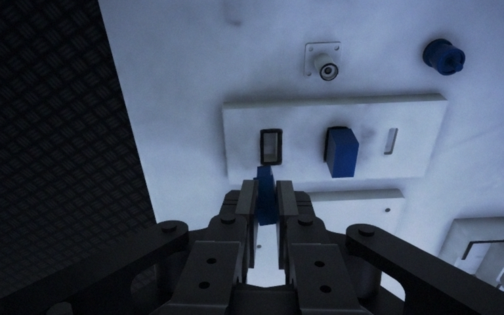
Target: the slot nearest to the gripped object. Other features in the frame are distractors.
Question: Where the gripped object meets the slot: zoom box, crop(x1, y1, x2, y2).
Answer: crop(200, 80, 340, 220)
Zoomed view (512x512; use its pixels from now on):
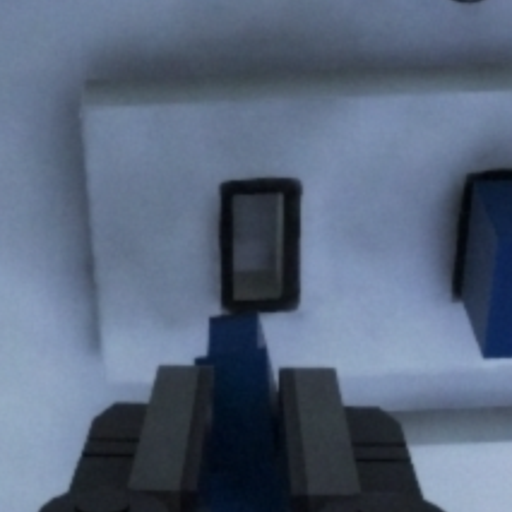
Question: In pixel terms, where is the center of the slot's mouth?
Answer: x=258, y=249
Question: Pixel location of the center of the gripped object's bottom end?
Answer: x=247, y=367
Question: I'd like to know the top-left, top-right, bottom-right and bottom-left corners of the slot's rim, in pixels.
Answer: x=231, y=194, x=284, y=192, x=282, y=301, x=233, y=303
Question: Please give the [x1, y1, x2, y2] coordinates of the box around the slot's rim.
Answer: [231, 192, 284, 303]
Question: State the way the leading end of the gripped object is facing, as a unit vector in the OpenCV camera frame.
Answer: [0.04, -0.56, 0.83]
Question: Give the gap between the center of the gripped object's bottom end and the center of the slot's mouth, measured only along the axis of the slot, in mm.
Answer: 24.1 mm
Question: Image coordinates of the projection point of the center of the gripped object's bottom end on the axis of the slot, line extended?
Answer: x=272, y=349
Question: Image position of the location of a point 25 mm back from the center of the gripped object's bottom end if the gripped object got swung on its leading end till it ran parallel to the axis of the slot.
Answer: x=262, y=499
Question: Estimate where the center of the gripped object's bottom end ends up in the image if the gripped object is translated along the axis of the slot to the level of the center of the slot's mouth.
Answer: x=235, y=266
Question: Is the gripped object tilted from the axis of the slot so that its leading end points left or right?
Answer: Right
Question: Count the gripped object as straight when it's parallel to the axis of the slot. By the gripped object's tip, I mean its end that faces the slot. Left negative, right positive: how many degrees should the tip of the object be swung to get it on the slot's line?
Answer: -4°
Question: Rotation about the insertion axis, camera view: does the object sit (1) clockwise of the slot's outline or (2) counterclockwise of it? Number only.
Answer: 2
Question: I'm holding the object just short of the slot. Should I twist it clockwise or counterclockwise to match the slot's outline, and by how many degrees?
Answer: Clockwise, 11 degrees.
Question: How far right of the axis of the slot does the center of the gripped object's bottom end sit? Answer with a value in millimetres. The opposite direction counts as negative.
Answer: -3.6
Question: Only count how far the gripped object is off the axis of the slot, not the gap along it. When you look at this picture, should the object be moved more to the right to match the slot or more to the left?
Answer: right
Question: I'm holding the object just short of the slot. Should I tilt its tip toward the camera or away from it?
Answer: Toward the camera.
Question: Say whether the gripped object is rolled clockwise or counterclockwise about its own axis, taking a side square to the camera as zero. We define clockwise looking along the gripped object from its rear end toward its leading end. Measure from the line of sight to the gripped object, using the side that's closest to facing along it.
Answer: Counterclockwise
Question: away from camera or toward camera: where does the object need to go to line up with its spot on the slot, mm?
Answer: toward camera, 2.6 mm
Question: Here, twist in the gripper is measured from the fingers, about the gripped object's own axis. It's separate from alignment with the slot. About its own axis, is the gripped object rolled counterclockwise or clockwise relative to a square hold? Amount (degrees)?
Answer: Counterclockwise, 12°
